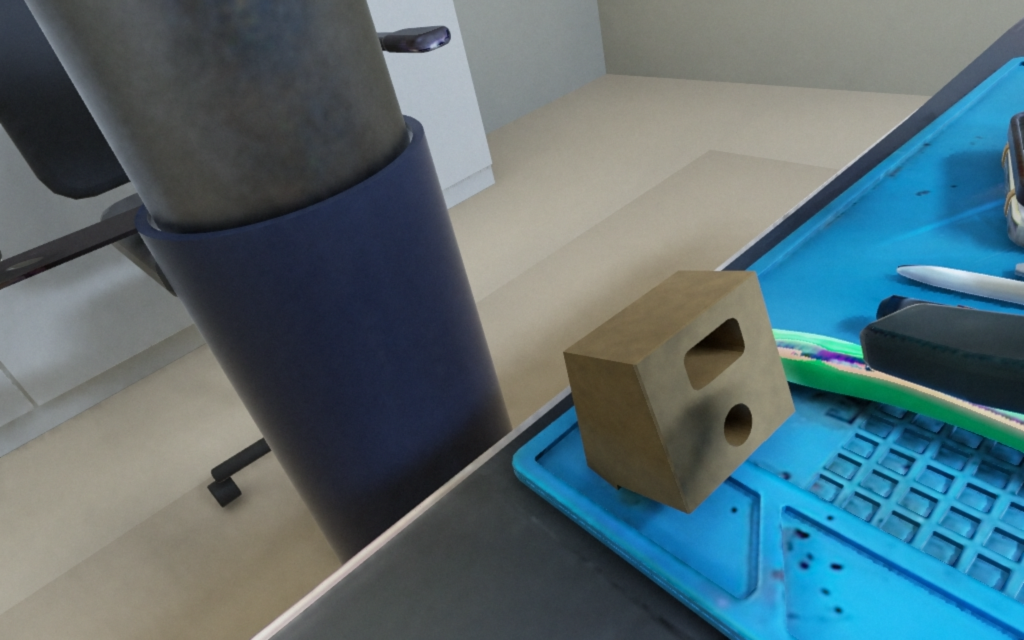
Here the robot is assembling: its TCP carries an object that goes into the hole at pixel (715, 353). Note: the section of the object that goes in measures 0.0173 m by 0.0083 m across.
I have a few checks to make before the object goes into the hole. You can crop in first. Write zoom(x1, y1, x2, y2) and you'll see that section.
zoom(504, 100, 1024, 620)
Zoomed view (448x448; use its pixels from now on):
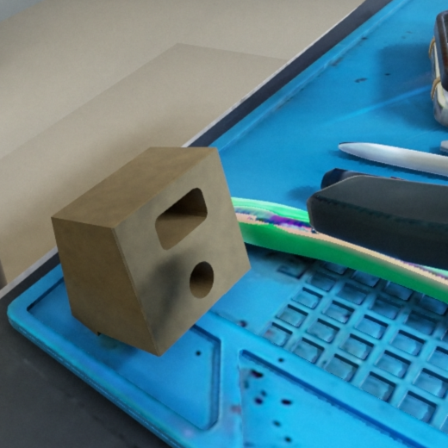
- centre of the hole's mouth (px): (182, 218)
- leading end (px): (320, 204)
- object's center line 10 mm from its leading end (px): (370, 213)
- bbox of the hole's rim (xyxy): [155, 187, 207, 250]
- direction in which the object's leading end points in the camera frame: [-0.44, -0.14, 0.89]
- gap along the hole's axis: 33.3 mm
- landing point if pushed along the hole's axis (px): (186, 192)
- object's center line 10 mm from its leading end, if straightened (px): (374, 209)

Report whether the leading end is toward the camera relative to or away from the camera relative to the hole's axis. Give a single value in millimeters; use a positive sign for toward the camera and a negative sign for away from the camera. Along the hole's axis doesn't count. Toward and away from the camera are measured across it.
-0.6

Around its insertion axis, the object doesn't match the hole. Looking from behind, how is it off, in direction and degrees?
Clockwise by 5.4°

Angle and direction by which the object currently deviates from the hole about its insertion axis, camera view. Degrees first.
5.4° clockwise

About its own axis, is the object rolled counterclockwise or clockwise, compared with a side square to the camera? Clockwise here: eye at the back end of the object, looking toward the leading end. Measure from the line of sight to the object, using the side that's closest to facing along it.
counterclockwise

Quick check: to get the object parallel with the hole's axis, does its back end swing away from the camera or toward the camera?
away

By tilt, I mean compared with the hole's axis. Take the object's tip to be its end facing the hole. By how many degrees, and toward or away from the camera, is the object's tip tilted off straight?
6.3 degrees, away from the camera.
